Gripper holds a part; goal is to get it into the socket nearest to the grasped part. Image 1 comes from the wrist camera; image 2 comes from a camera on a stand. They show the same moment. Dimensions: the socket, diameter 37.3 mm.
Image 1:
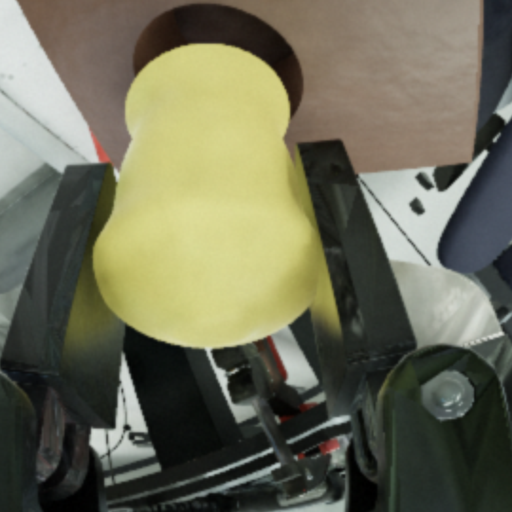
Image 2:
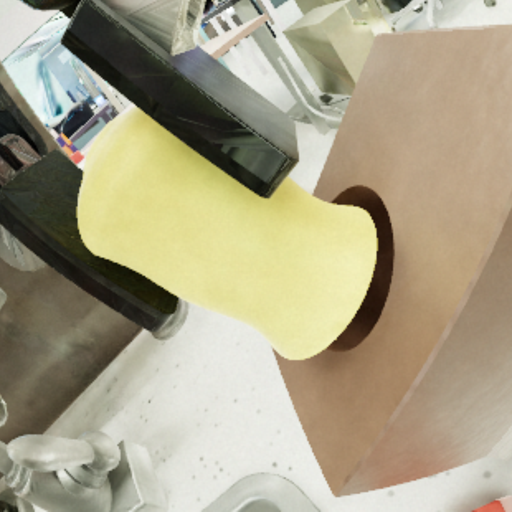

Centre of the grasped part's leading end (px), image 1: (207, 116)
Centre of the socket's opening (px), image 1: (215, 81)
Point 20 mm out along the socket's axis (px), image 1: (190, 149)
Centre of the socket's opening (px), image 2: (340, 267)
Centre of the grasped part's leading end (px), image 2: (318, 280)
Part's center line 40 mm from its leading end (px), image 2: (139, 171)
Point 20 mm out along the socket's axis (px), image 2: (252, 249)
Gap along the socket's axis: 0.0063 m
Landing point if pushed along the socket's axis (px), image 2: (345, 284)
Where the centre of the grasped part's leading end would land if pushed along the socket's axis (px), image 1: (214, 97)

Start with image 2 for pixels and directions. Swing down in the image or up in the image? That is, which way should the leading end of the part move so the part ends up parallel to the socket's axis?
Up

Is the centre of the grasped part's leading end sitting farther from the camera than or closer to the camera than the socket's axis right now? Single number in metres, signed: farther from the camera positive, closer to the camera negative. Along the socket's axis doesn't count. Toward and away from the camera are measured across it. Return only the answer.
-0.0031

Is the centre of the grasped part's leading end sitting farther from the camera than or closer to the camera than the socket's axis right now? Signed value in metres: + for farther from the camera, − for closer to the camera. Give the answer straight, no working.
-0.0031

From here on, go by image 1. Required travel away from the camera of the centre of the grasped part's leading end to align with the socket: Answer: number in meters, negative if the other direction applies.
-0.0046

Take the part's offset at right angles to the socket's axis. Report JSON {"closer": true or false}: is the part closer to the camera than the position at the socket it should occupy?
{"closer": false}
